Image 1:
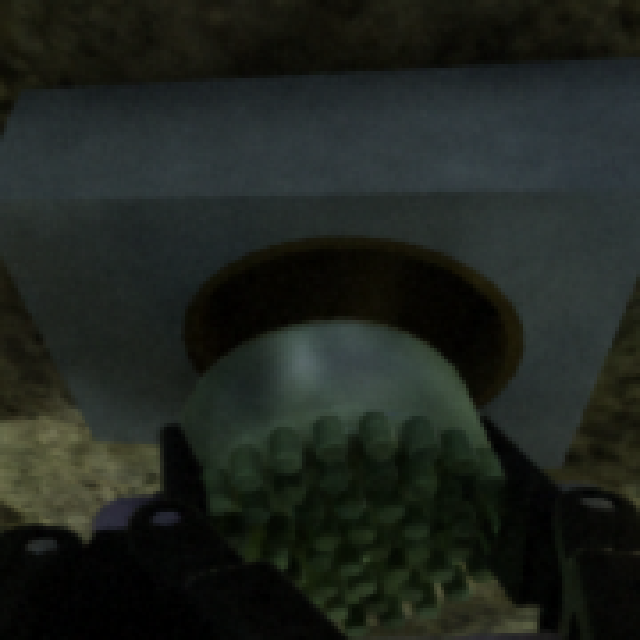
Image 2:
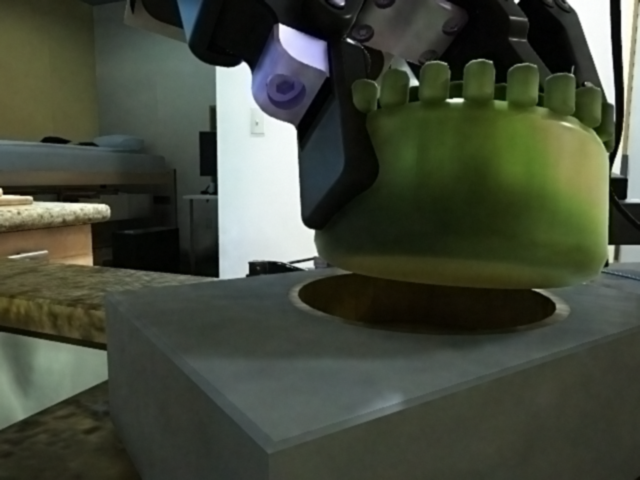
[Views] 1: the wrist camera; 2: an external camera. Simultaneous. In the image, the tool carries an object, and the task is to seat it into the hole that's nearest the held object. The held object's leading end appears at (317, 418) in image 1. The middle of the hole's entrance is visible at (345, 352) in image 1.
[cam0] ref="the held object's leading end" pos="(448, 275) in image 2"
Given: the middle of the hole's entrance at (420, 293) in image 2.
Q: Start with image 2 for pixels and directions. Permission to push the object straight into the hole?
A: Not yet. Swing the object's rear end 17° to the near side, pivoting on its leading end. Move the object 6.2 mm left and 13.8 mm to the far side. Then slide it straight in.
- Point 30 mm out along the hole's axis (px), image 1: (337, 483)
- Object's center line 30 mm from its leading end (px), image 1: (342, 535)
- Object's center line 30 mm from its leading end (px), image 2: (456, 146)
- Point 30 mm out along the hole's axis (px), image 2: (424, 173)
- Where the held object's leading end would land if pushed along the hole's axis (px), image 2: (447, 308)
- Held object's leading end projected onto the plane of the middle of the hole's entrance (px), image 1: (319, 389)
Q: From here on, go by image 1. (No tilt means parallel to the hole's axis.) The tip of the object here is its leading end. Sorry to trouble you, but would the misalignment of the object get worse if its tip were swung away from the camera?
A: Yes
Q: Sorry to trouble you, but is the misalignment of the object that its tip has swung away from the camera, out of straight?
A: Yes
